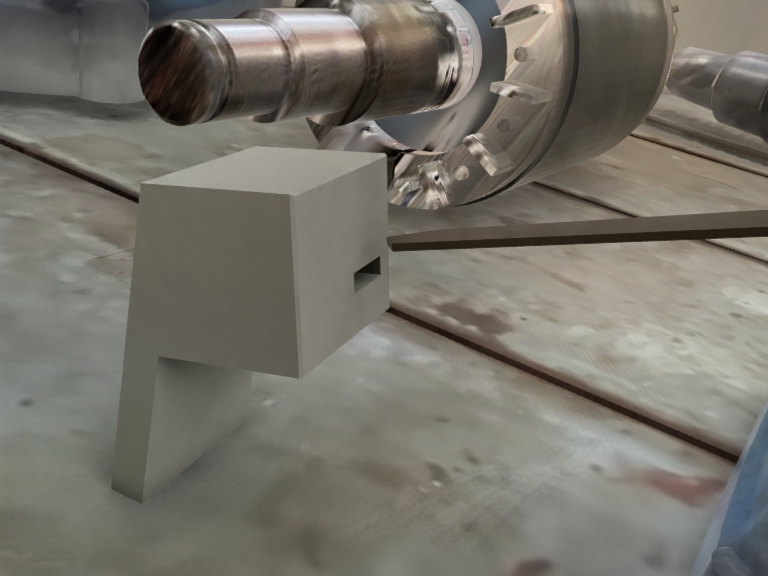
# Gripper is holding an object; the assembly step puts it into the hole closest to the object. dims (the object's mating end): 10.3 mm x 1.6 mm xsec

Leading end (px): (384, 241)
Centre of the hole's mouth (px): (367, 274)
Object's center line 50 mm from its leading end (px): (649, 228)
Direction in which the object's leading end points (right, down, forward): [-0.89, 0.02, 0.45]
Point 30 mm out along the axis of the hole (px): (515, 290)
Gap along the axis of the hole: 0.42 cm
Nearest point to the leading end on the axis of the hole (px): (387, 276)
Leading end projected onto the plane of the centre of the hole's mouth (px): (364, 240)

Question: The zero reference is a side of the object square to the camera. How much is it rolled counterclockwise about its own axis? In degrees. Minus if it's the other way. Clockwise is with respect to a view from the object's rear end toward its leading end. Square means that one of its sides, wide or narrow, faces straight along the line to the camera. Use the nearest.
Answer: +13

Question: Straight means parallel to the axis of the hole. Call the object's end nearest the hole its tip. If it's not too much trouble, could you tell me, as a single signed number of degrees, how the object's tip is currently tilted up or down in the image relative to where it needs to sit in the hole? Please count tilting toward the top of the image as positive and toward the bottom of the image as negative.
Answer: -7°

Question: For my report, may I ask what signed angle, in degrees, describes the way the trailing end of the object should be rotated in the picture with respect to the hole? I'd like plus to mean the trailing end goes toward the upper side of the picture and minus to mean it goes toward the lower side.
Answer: -7°

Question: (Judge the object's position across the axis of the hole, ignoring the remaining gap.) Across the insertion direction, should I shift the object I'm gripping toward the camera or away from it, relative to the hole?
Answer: I should shift it away from the camera.

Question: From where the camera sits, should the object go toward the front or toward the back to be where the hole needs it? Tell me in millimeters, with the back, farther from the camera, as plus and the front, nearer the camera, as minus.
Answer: +3.0 mm

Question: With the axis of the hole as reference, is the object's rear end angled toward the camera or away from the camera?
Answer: Toward

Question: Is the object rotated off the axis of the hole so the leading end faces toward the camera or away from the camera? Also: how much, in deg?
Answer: Away, 5 degrees
